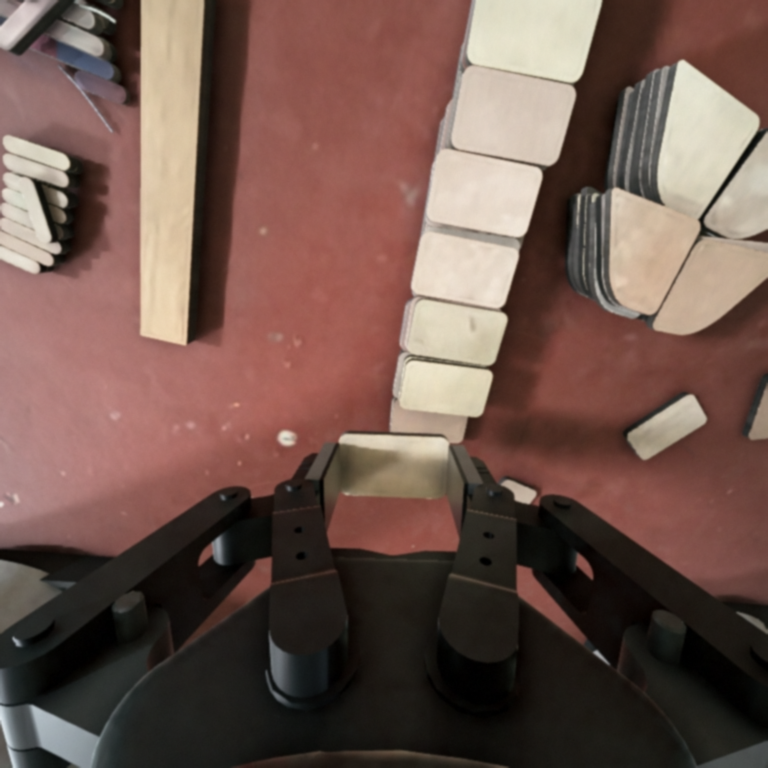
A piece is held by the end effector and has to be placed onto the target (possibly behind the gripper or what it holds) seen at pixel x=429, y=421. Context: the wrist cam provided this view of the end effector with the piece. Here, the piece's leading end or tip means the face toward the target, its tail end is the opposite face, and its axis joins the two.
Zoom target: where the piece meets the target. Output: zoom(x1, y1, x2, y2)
zoom(290, 270, 560, 540)
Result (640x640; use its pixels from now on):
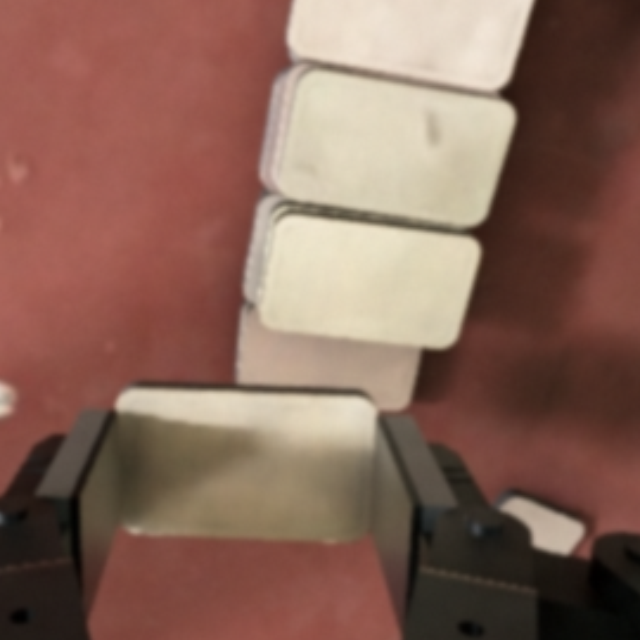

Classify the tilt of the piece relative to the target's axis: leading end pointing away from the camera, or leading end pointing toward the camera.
away

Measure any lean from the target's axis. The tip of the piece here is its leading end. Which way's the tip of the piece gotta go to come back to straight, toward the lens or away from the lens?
Toward

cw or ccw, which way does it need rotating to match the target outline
cw

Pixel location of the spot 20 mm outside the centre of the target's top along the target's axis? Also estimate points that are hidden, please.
[343, 398]

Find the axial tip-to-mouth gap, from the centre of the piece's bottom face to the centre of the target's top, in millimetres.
63

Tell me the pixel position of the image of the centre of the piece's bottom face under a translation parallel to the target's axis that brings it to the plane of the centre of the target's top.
[230, 314]

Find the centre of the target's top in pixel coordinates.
[330, 359]

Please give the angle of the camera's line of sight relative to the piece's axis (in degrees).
24

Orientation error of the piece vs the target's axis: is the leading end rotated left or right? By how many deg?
1° right

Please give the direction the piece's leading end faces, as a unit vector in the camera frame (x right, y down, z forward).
[0.03, -0.19, 0.98]

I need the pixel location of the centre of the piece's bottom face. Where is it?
[245, 456]

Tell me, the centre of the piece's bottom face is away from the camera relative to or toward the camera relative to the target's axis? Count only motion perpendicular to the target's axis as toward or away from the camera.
toward

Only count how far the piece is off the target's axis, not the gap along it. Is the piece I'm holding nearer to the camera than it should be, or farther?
It's nearer than it should be.
